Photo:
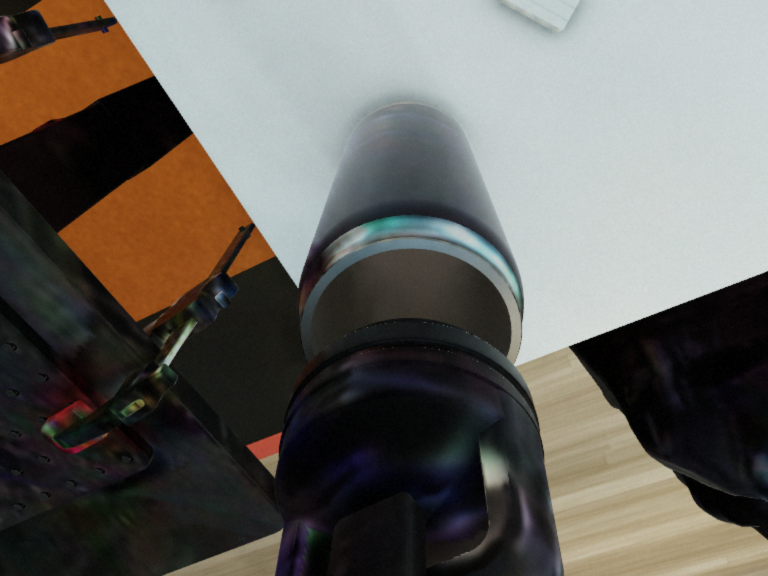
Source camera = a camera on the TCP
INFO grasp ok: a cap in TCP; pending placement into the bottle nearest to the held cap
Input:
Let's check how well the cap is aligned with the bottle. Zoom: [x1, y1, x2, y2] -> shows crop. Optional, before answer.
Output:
[200, 140, 610, 550]
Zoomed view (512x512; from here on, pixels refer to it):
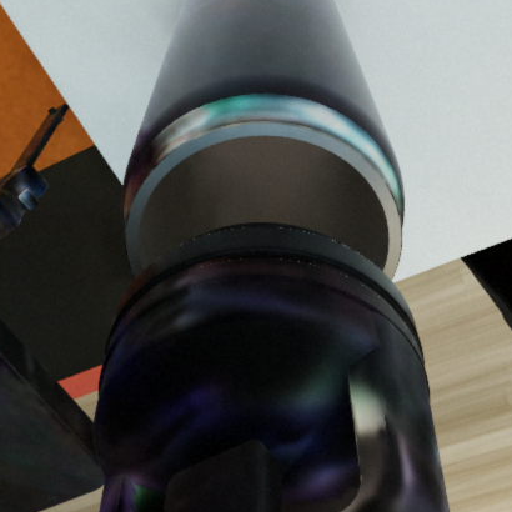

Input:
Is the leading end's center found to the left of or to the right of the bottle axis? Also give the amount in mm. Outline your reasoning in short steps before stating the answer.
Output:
Leading end at (262, 336), bottle at (262, 248)
Gap along the axis ≈ 21.5 mm
Pushed straight in, it lands at (262, 285)
Its miss has a component of 1.1 px left
Scale that way ≈ 3.52 px/mm
Offset = 1.1 / 3.52 = 0.3 mm
Final answer: 0.3 mm left

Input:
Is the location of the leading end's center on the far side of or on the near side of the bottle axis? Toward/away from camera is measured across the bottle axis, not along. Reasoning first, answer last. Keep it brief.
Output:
Leading end at (262, 336), bottle at (262, 248)
Gap along the axis ≈ 21.5 mm
Pushed straight in, it lands at (262, 285)
Its miss has a component of 37.0 px to the far side
Scale that way ≈ 2.87 px/mm
Offset = 37.0 / 2.87 = 12.9 mm
Final answer: far side

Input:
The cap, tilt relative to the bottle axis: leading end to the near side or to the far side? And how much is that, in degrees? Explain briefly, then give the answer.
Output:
If it were straight, the cap would be seen about 41° from end-on
It's seen about 40° from end-on
Its rear end leans 41 - 40 = 1° to the near side, so its leading end points to the far side
Final answer: 1 degree to the far side
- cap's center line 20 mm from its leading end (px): (262, 391)
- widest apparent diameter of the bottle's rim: 251 px
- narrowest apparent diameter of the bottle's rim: 208 px
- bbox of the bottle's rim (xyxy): [138, 135, 389, 344]
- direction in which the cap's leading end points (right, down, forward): [0.05, -0.47, 0.88]
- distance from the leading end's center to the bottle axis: 12.9 mm
